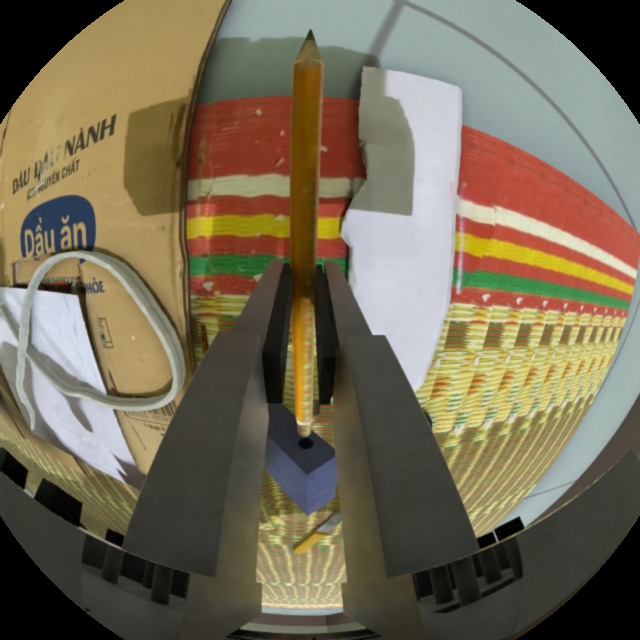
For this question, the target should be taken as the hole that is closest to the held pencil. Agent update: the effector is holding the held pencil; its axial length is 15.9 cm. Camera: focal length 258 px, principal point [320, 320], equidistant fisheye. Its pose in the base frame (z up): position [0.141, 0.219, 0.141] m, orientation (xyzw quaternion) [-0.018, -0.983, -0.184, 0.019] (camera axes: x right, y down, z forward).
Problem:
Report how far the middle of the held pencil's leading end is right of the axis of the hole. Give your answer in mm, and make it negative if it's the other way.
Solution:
-0.7

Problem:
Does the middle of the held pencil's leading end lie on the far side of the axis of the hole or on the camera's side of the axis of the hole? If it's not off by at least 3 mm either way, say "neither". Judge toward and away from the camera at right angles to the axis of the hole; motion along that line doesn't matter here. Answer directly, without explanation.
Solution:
neither

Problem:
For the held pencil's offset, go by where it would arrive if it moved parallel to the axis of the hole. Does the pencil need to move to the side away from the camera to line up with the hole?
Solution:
Yes

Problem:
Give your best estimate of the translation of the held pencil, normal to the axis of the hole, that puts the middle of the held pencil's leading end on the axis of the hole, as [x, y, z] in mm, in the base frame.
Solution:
[-0.7, 0.0, -2.1]

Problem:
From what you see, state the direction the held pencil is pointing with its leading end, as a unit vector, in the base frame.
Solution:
[0.05, 0.98, -0.21]

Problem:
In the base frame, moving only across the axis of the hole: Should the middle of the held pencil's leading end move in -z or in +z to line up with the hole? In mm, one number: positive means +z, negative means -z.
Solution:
-2.1

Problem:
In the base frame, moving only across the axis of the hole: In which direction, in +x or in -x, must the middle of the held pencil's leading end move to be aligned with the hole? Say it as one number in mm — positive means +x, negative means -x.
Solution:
-0.7

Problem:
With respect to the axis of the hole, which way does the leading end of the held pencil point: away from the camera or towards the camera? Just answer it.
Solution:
Away

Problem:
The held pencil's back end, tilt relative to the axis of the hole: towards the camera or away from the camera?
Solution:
Towards

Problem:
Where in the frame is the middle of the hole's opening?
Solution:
[305, 443]

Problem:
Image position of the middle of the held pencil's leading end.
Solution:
[304, 431]

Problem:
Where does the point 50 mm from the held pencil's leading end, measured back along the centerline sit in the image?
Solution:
[303, 361]

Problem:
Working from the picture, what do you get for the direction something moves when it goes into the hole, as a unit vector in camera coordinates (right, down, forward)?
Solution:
[-0.03, 0.93, 0.36]

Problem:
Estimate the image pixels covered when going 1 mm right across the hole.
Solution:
1.8

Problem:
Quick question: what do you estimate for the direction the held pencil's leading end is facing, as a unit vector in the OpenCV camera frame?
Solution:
[-0.04, 0.83, 0.55]

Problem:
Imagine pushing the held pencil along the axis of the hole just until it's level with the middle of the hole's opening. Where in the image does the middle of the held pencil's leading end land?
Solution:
[304, 446]
